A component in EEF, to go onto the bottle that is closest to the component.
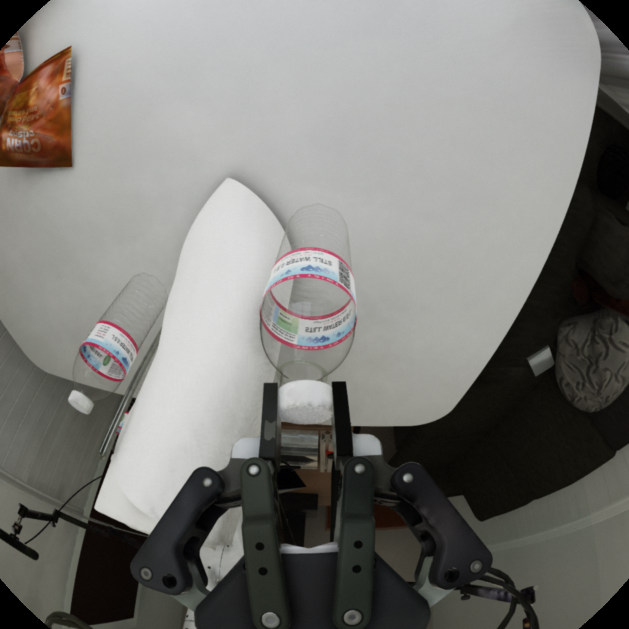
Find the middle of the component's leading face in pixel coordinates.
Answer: (305, 393)

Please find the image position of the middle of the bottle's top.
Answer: (300, 392)

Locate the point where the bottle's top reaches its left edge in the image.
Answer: (278, 390)

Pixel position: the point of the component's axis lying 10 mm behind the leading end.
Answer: (306, 412)

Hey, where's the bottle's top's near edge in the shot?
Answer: (301, 380)

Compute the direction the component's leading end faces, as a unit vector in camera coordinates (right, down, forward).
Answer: [-0.03, -0.74, 0.68]

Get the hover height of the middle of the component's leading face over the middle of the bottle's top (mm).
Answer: 4 mm

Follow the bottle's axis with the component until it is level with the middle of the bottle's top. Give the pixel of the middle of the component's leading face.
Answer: (306, 386)

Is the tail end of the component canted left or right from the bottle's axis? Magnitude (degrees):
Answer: Right, 5 degrees

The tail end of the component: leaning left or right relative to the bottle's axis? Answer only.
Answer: Right

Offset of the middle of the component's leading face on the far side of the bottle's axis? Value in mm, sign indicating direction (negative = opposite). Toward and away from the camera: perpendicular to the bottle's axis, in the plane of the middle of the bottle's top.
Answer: -7

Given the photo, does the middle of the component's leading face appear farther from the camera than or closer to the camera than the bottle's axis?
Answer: Closer

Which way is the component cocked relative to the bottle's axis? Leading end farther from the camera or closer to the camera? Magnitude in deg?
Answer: Closer, 5 degrees

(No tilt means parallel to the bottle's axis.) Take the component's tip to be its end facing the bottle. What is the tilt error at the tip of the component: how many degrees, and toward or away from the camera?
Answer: 5° toward the camera

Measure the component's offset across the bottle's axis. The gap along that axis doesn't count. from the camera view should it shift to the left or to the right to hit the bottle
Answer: to the left

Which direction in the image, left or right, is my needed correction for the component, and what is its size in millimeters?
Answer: Left, 3 mm
